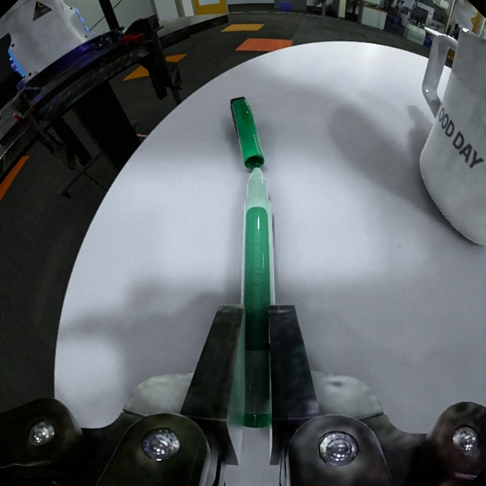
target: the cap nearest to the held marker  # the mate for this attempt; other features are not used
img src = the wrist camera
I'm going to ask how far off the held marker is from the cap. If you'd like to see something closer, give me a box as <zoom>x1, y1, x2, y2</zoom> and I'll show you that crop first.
<zoom>220, 120, 320, 220</zoom>
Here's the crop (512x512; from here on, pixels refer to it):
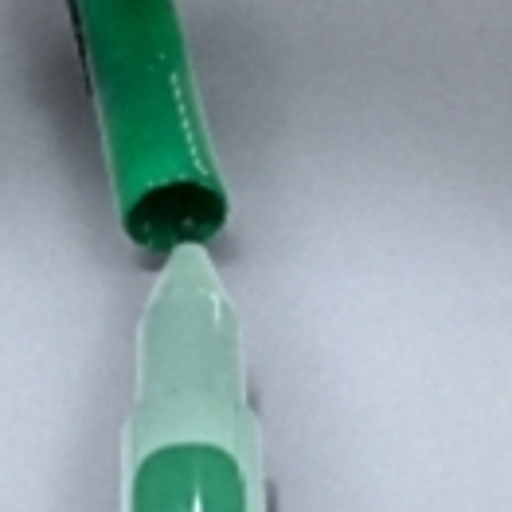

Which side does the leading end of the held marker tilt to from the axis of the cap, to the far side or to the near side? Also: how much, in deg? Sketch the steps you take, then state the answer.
Leading end at (187, 217)
20 mm back along its center line: (190, 383)
If it were straight, that would be at (236, 396)
The difference has a component of 19.3 px to the near side
At about 7.03 px/mm, that's 19.3 / 7.03 = 2.7 mm
Its rear end leans asin(2.7 / 20) = 8° that way, so its leading end points to the far side
=> 8 degrees to the far side

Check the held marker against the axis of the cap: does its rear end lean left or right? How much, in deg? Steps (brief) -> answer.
Leading end at (187, 217)
20 mm back along its center line: (190, 383)
If it were straight, that would be at (236, 396)
The difference has a component of 40.1 px left
At about 12.71 px/mm, that's 40.1 / 12.71 = 3.2 mm
Its rear end leans asin(3.2 / 20) = 9° that way, so its leading end points right
=> 9 degrees left

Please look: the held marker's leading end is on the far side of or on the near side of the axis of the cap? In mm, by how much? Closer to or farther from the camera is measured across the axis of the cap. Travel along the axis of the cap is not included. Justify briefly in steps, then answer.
Leading end at (187, 217), cap at (176, 216)
Gap along the axis ≈ 3.1 mm
Pushed straight in, it lands at (180, 194)
Its miss has a component of 20.5 px to the near side
Scale that way ≈ 7.31 px/mm
Offset = 20.5 / 7.31 = 2.8 mm
=> 2.8 mm to the near side

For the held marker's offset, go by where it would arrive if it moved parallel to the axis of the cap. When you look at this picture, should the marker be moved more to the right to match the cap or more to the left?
left

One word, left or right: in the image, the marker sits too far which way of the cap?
right
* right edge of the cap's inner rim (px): (223, 204)
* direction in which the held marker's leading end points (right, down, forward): [0.02, -0.87, 0.49]
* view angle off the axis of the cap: 47 degrees
